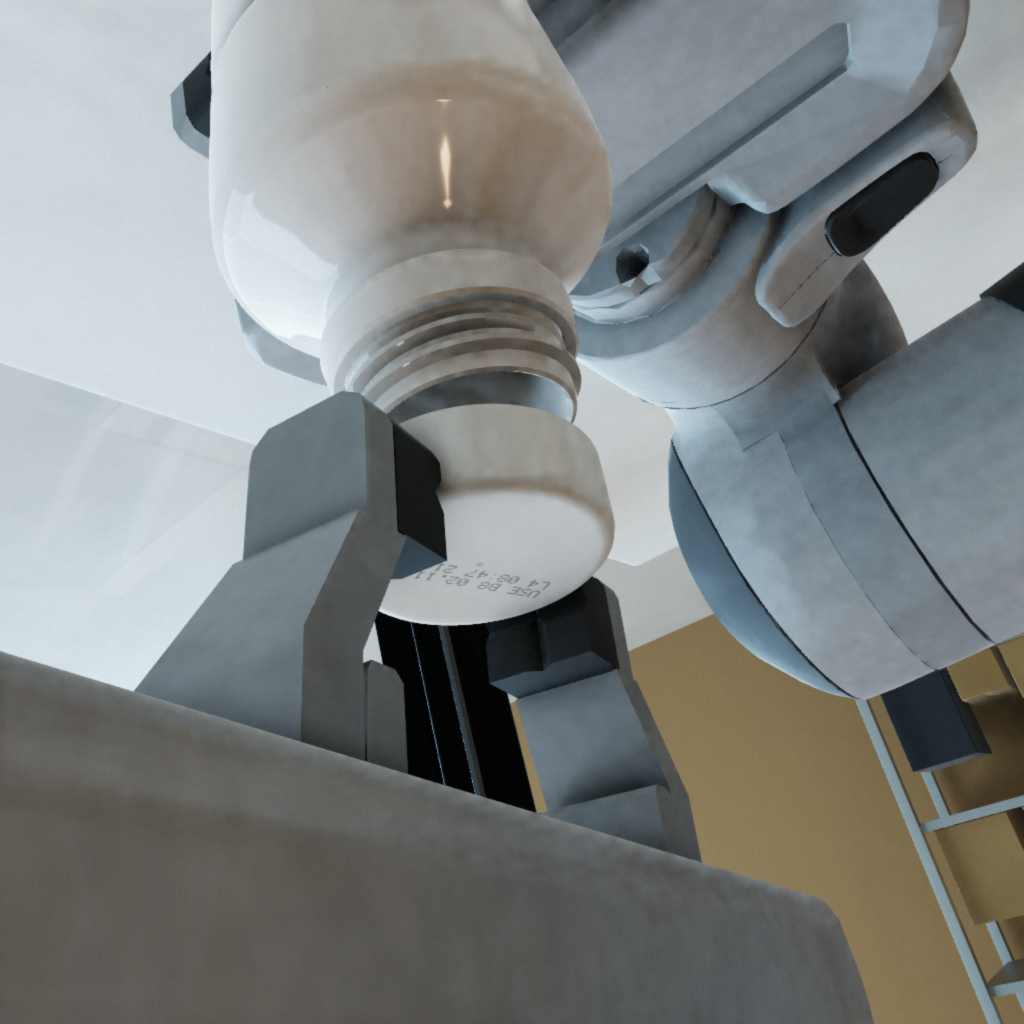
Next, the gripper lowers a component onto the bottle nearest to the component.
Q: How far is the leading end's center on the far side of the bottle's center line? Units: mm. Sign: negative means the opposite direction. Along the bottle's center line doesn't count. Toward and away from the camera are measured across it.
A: 0.1
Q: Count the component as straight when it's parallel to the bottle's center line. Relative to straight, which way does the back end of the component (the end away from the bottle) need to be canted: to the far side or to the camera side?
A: Far side
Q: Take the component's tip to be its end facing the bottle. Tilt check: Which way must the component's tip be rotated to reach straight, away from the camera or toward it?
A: The tip must be rotated 8° toward the camera.
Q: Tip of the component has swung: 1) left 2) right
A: 2
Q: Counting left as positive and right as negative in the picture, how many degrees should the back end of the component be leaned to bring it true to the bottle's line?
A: -4°
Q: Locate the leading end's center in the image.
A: [469, 489]
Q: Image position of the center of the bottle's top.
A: [472, 433]
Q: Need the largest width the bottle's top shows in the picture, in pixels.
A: 224 px
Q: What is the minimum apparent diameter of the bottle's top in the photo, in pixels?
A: 113 px
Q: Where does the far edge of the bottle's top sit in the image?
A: [484, 482]
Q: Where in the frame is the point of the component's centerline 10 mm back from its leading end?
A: [479, 547]
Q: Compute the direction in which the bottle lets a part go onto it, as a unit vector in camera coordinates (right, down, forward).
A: [-0.24, -0.88, 0.42]
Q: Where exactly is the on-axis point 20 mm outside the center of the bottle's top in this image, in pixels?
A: [503, 553]
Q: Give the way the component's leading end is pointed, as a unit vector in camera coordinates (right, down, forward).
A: [-0.16, -0.82, 0.55]
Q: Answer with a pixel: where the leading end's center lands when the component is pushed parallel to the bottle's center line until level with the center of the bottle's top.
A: [456, 438]
